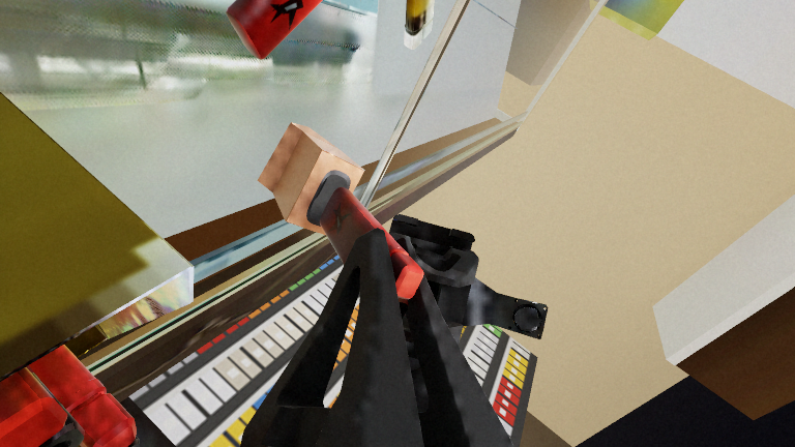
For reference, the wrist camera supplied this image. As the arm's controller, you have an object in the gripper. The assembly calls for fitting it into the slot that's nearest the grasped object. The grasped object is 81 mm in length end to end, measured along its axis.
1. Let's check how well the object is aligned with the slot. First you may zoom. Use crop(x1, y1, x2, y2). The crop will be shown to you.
crop(270, 150, 380, 260)
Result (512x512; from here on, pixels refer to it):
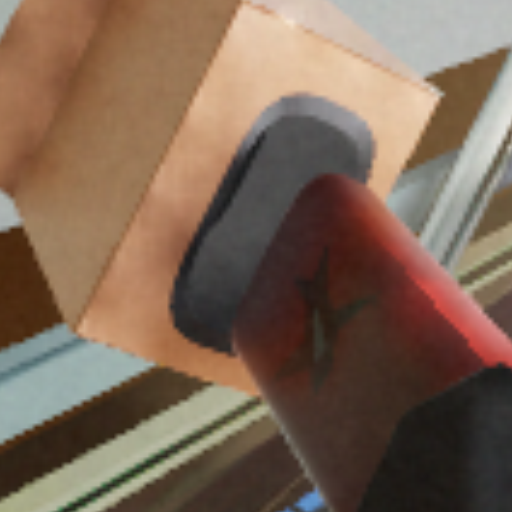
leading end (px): [299, 266]
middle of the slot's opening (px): [273, 228]
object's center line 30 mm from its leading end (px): [388, 386]
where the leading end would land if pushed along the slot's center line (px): [294, 259]
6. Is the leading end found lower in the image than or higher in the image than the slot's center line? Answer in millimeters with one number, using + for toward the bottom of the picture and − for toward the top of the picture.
4.1
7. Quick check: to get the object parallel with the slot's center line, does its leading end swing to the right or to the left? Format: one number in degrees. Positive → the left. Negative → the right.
1
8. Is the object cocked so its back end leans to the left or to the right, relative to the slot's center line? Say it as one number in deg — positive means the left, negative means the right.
1
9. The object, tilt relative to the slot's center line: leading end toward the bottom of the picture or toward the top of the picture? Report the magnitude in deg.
0 degrees
